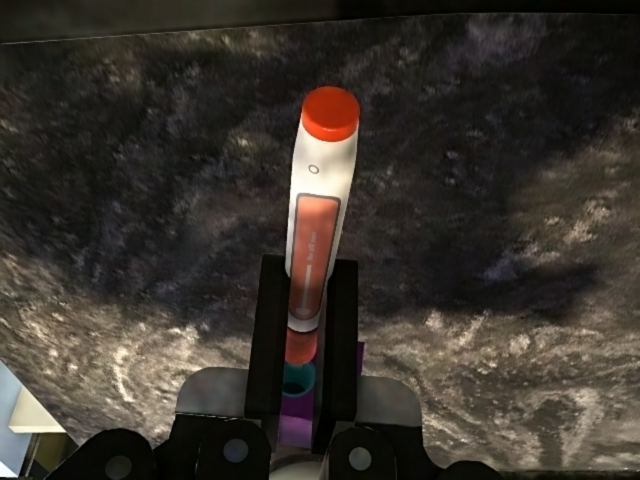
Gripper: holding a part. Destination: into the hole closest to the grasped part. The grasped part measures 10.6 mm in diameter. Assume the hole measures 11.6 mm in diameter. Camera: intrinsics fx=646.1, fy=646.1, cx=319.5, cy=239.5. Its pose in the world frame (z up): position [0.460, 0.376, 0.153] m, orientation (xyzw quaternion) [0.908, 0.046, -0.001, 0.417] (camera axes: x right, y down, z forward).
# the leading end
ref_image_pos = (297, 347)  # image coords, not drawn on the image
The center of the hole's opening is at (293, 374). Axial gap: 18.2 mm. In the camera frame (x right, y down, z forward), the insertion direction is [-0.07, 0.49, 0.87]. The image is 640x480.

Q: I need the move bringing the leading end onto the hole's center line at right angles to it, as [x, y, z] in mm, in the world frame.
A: [-0.3, -0.4, 2.0]
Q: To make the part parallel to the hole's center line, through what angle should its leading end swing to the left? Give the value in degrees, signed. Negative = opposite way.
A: 0
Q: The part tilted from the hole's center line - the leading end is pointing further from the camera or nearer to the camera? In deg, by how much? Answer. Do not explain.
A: 1 deg nearer
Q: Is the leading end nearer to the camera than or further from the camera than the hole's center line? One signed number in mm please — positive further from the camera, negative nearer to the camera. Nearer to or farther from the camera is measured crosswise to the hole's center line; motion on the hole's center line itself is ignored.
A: 2.0
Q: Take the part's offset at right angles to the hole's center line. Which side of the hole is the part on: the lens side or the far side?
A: the far side
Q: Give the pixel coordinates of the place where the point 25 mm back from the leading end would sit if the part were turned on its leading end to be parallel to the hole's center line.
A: (302, 311)
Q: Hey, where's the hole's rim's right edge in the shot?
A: (313, 377)
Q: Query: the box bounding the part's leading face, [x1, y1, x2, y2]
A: [279, 330, 316, 365]
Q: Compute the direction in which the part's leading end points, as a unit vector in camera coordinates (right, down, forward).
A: [-0.08, 0.49, 0.87]
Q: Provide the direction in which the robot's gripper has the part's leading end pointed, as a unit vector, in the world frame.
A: [-0.01, -0.98, -0.19]
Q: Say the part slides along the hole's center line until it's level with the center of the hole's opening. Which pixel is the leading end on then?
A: (295, 368)
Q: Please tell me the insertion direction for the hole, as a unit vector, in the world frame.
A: [0.00, -0.98, -0.20]
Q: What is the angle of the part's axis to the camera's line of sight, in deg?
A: 20
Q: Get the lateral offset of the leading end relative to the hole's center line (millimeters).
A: 2.0
